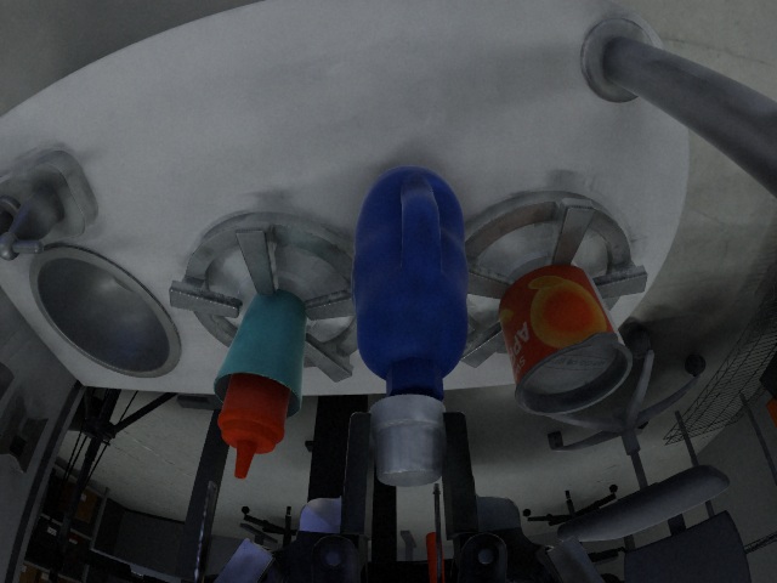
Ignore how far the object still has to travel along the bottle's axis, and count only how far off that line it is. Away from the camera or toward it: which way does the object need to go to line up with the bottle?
away

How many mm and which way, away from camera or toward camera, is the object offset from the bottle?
3 mm toward the camera.

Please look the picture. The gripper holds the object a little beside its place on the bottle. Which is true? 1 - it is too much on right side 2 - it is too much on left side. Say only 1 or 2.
2

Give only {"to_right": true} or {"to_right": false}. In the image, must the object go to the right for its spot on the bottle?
{"to_right": true}

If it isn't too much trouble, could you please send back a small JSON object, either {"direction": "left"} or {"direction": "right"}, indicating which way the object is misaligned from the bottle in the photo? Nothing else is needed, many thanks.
{"direction": "left"}

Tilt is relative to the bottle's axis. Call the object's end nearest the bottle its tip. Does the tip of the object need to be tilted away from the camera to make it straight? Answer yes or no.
yes

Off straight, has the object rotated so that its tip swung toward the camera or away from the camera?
Toward the camera

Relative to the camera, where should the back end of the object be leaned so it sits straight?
Toward the camera
